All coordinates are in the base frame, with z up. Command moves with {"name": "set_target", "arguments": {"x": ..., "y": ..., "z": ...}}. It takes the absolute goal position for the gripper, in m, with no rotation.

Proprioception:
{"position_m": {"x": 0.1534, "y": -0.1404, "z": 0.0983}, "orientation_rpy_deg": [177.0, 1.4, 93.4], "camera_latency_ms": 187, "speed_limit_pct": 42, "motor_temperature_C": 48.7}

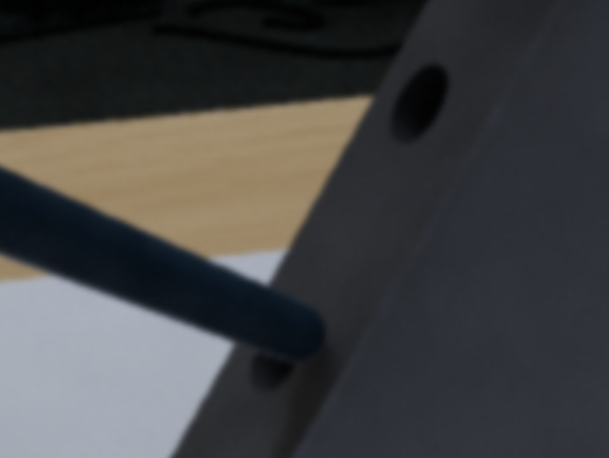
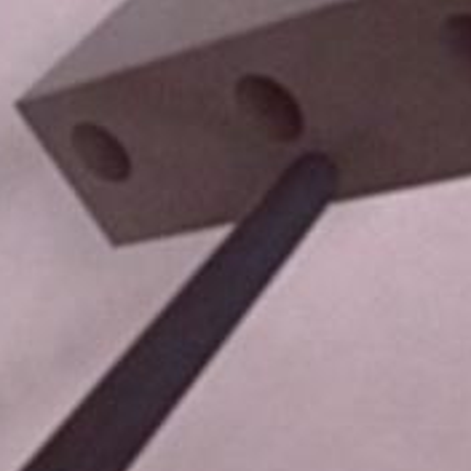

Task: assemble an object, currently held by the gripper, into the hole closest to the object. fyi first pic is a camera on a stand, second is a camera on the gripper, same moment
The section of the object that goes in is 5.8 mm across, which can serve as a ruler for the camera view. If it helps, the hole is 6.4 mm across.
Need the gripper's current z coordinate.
0.0983
